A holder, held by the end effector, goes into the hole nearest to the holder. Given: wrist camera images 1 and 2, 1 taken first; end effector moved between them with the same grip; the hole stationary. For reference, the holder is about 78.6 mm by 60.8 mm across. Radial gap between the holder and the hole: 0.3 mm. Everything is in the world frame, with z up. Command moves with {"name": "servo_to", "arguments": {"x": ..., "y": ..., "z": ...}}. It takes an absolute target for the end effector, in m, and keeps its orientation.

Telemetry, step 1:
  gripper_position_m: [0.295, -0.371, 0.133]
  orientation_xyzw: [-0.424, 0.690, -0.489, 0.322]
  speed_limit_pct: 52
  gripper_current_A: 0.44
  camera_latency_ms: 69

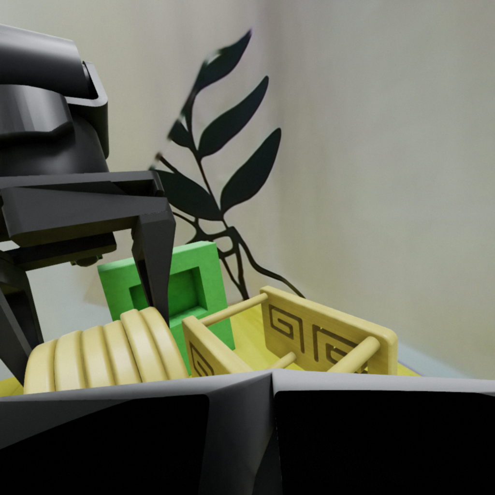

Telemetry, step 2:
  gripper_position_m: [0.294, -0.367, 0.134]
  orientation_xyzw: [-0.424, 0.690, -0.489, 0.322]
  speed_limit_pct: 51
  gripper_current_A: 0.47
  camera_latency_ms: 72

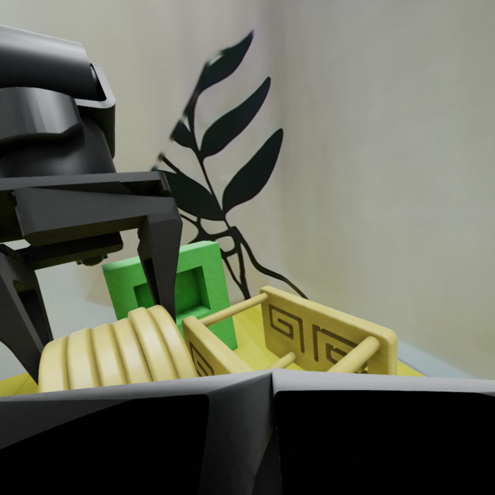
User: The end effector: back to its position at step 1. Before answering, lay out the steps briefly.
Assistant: Now at [0.294, -0.367, 0.134]
Move by [0.001, -0.004, -0.001]
x: 0.294 + 0.001 = 0.295
y: -0.367 - 0.004 = -0.371
z: 0.134 - 0.001 = 0.133
Answer: {"name": "servo_to", "arguments": {"x": 0.295, "y": -0.371, "z": 0.133}}

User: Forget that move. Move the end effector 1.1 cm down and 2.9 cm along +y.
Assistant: {"name": "servo_to", "arguments": {"x": 0.294, "y": -0.338, "z": 0.123}}
